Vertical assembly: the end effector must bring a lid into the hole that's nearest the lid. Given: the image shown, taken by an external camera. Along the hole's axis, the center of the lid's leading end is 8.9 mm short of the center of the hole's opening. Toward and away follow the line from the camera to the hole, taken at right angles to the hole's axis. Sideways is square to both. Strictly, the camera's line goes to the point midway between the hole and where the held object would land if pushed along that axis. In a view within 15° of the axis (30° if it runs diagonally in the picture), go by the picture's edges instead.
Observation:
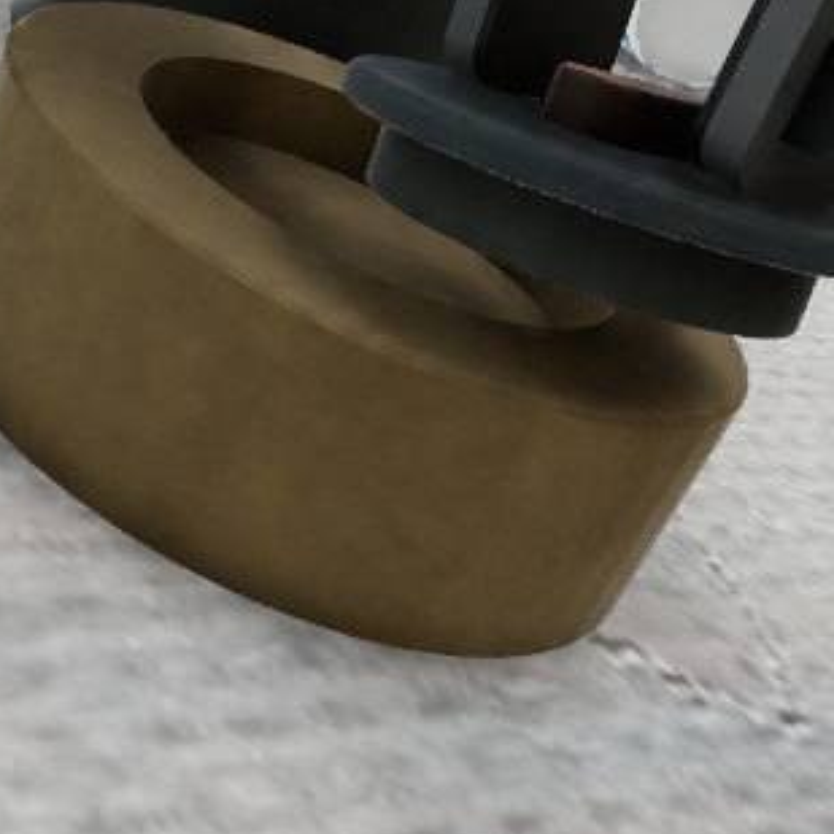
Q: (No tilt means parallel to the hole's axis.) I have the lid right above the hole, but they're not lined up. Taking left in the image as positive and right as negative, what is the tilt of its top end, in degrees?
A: 7.9°
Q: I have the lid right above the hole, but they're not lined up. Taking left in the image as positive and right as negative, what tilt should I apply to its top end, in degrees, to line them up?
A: -7.9°
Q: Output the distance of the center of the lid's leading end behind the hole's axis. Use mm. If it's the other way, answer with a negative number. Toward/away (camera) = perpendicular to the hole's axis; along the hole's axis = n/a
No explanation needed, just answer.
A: -18.5
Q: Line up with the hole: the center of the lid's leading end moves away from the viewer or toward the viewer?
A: Away
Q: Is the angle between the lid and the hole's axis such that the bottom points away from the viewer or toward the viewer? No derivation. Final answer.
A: Toward
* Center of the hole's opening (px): [378, 179]
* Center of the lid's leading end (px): [573, 248]
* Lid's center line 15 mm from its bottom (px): [621, 122]
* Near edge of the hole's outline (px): [322, 250]
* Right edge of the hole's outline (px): [617, 302]
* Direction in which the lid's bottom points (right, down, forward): [-0.29, 0.93, 0.20]
